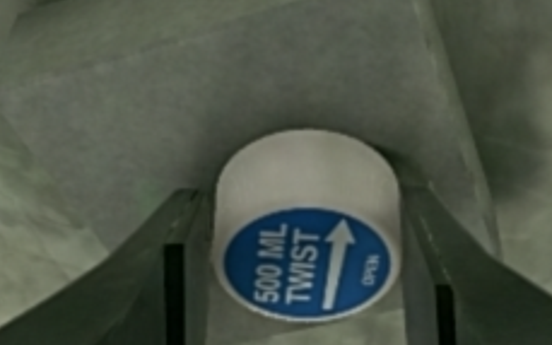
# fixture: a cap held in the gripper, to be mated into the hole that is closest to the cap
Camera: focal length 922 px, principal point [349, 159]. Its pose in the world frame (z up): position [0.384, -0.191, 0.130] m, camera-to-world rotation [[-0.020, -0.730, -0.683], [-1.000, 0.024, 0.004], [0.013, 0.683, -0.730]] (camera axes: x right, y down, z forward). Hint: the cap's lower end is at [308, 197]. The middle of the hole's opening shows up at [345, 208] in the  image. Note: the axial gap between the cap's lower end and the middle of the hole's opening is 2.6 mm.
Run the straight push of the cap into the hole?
Not yet. Move the cap 6.2 mm right and 5.4 mm to the far side. Then slide it straight in.

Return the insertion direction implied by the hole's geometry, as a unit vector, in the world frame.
[0.00, 0.00, -1.00]

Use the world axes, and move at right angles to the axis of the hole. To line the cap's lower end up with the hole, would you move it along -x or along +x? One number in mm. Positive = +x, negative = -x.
-5.6

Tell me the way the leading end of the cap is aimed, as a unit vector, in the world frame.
[-0.01, 0.01, -1.00]

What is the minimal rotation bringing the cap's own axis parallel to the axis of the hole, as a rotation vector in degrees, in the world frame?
[-1, 0, 0]

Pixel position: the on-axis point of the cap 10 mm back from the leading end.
[307, 242]

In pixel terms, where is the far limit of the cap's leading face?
[308, 257]

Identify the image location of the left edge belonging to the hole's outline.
[253, 208]

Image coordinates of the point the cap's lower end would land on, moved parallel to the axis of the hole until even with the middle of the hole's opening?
[308, 186]
